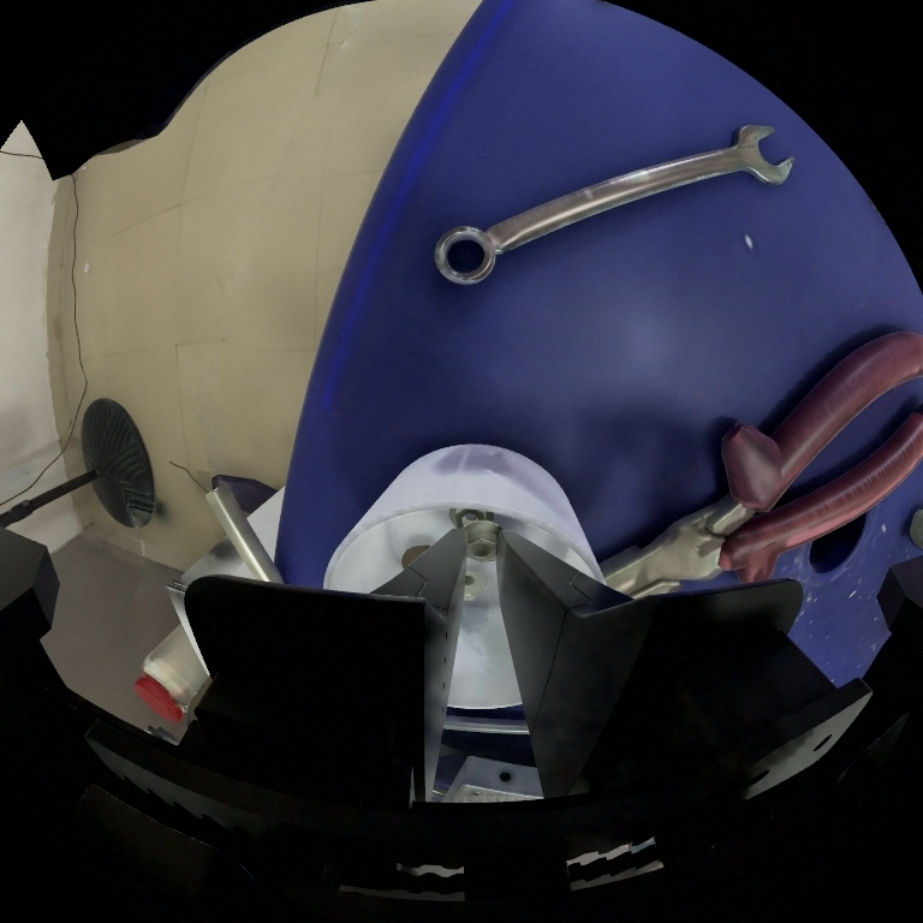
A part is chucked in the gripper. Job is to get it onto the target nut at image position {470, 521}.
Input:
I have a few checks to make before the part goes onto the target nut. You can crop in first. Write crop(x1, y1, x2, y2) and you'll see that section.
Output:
crop(420, 450, 550, 580)
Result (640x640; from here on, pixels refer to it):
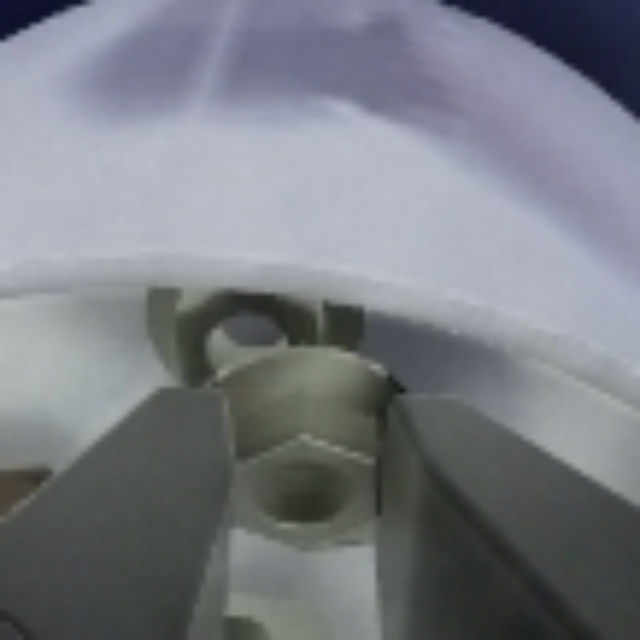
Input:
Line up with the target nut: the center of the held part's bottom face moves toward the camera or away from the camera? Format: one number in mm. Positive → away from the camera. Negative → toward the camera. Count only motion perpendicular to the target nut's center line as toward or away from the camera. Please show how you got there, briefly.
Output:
Leading end at [299, 430], target nut at [249, 353]
Gap along the axis ≈ 4.3 mm
Pushed straight on, it lands at [303, 394]
Its miss has a component of 32.9 px away from the camera
Scale that way ≈ 13.99 px/mm
Offset = 32.9 / 13.99 = 2.4 mm
So: -2.4
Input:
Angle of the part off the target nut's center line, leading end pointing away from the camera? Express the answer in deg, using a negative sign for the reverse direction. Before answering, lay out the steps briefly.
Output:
If it were straight, the part would be seen about 32° from end-on
It's seen about 45° from end-on
Its tail end leans 45 - 32 = 13° away from the camera, so its leading end points toward the camera
So: -13
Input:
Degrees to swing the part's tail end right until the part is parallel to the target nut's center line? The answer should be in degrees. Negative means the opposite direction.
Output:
-7
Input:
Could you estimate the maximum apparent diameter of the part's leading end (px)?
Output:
232 px
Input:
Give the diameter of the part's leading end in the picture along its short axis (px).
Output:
164 px
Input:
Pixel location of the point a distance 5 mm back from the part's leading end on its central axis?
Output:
[303, 490]
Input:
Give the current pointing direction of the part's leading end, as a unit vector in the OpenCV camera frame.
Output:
[0.00, -0.55, 0.84]
